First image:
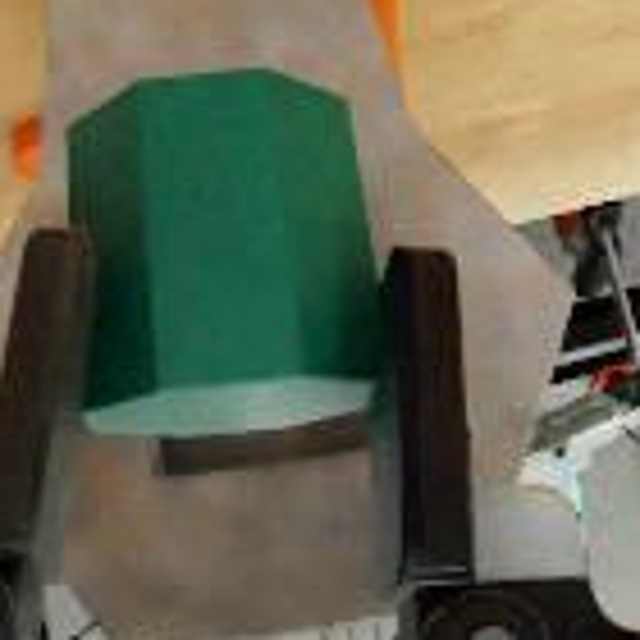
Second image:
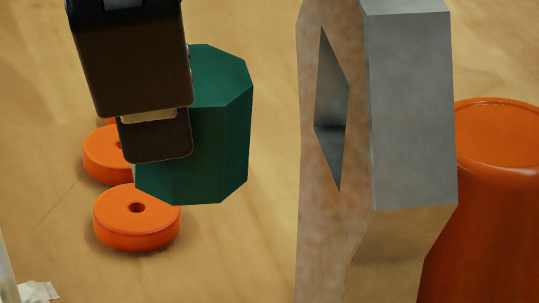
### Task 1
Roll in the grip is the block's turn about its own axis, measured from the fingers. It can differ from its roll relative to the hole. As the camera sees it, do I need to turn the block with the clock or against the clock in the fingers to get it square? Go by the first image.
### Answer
with

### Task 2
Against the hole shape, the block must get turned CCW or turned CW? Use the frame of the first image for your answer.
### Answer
CCW

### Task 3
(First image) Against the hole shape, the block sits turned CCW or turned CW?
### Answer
CW

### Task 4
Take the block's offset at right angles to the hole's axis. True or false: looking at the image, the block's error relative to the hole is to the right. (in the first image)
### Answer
False

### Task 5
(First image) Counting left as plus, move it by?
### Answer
-4 mm

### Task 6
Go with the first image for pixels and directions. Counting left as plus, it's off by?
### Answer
4 mm
